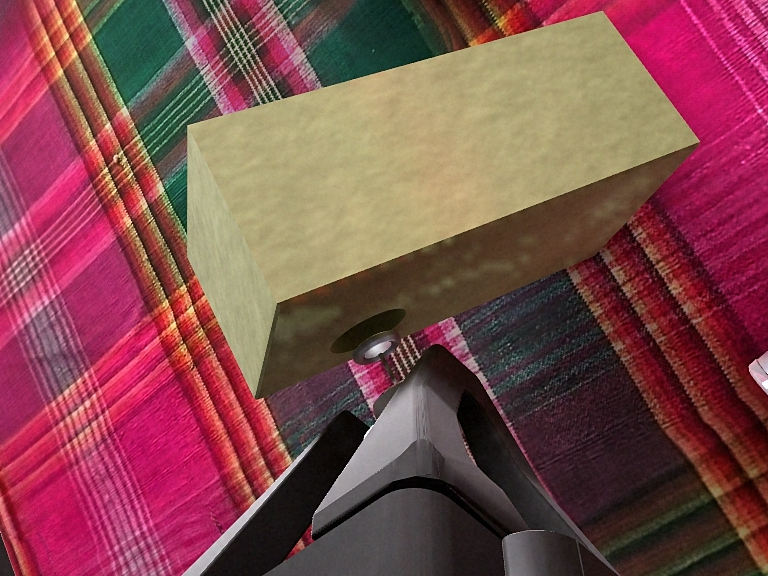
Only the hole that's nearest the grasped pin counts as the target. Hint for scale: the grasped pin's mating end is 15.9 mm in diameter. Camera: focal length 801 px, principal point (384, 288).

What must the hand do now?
Swing the grasped pin's rear end 6° away from the camera, pivoting on its leading end. Move the grasped pin 8 mm toward the camera. Then guide it straight in.
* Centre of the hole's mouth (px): (368, 331)
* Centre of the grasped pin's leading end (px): (373, 341)
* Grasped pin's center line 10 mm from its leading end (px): (393, 377)
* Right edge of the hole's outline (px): (405, 311)
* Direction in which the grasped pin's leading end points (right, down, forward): [-0.46, -0.80, 0.39]
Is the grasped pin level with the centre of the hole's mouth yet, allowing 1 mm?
Yes
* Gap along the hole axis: 1 mm
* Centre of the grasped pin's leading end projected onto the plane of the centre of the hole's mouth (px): (372, 339)
